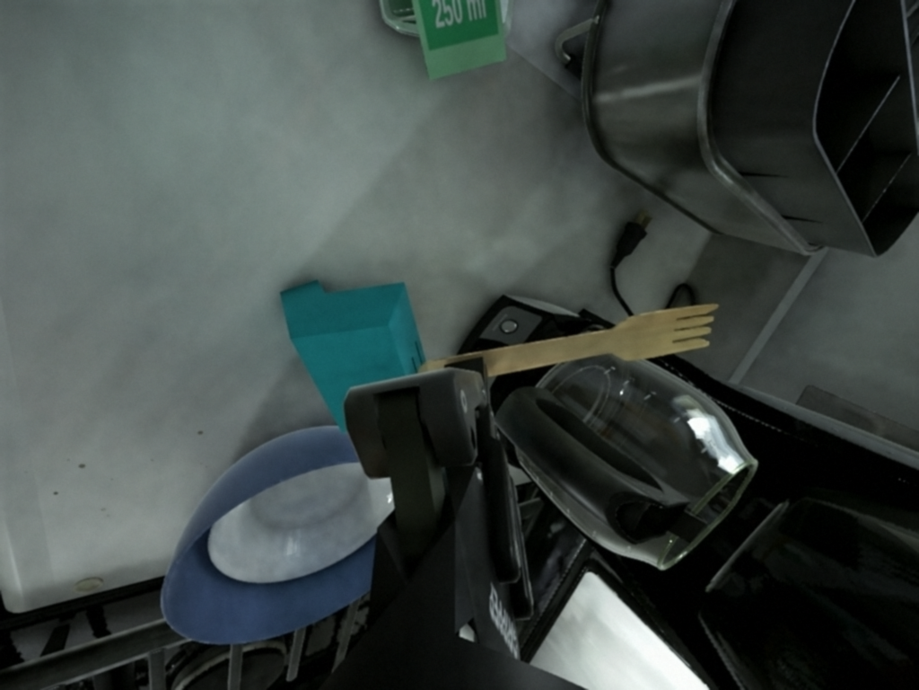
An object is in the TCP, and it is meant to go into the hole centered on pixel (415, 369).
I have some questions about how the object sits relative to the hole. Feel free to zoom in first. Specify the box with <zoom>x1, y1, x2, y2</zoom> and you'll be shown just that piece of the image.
<zoom>360, 300, 530, 470</zoom>
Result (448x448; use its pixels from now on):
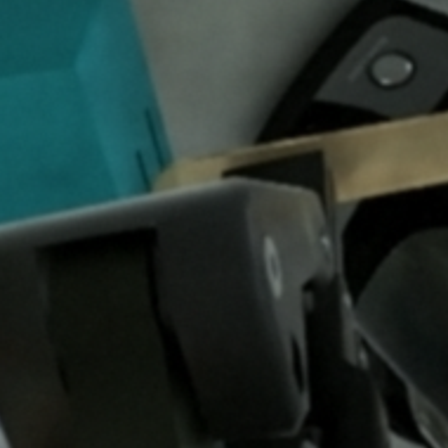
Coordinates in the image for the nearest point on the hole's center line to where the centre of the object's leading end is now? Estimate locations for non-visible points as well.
(155, 182)
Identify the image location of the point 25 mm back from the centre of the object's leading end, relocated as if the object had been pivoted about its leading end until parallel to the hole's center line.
(267, 188)
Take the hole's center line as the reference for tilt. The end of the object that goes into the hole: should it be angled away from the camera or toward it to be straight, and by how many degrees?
Away from the camera, 3°
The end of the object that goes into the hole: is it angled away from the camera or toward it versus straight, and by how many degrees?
Toward the camera, 3°
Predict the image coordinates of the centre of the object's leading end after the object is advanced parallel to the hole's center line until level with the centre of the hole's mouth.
(142, 203)
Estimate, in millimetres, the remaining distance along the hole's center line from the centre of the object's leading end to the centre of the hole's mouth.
1.9 mm
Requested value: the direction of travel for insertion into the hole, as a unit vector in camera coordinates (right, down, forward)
[-0.99, 0.12, 0.10]
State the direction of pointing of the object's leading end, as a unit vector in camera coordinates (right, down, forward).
[-0.98, 0.18, 0.04]
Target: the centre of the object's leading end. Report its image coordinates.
(151, 202)
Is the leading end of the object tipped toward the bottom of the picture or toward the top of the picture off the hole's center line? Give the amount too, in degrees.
Down, 3°
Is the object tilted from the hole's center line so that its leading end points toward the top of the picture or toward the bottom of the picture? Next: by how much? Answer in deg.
Down, 3°
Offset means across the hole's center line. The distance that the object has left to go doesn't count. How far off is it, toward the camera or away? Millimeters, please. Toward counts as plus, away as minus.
+5.4 mm
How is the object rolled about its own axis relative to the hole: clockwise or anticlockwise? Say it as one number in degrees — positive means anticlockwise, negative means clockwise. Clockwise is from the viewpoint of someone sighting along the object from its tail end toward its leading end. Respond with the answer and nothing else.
-5
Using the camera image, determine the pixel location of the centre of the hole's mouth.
(146, 183)
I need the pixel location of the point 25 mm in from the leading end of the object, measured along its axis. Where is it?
(267, 181)
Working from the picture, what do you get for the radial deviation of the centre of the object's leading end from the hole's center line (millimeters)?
6.8 mm
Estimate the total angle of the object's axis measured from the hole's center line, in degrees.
5°
